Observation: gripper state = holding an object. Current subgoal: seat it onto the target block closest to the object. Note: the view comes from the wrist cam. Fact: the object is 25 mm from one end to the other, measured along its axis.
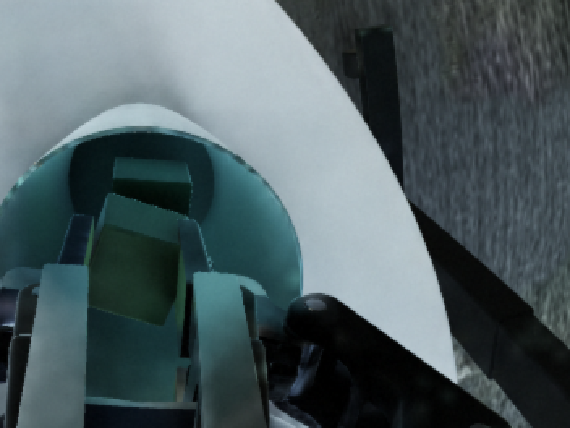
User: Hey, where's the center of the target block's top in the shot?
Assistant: (149, 218)

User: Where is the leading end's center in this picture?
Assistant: (135, 239)

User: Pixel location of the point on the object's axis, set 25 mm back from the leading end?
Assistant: (134, 278)

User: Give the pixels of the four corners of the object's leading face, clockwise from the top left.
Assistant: (108, 190), (188, 215), (160, 285), (83, 262)

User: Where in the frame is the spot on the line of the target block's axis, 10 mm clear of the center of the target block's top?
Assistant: (150, 230)

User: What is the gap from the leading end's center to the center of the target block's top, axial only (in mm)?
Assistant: 11 mm

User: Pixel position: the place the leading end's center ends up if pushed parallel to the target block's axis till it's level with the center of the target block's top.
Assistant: (135, 226)

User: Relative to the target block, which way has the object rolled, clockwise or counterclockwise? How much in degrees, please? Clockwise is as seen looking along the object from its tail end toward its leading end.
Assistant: clockwise, 14°

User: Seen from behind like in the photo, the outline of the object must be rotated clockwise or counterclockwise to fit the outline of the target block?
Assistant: counterclockwise

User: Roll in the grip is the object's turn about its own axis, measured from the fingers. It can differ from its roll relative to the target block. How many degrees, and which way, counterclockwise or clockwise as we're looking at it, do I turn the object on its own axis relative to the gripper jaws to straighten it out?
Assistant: 14 degrees counterclockwise

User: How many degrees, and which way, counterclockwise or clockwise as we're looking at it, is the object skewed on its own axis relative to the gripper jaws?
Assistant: 14 degrees clockwise

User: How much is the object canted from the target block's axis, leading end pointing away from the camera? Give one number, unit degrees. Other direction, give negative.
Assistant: -1

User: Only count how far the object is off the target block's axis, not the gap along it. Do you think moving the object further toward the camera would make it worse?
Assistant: No

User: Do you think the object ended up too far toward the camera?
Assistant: No
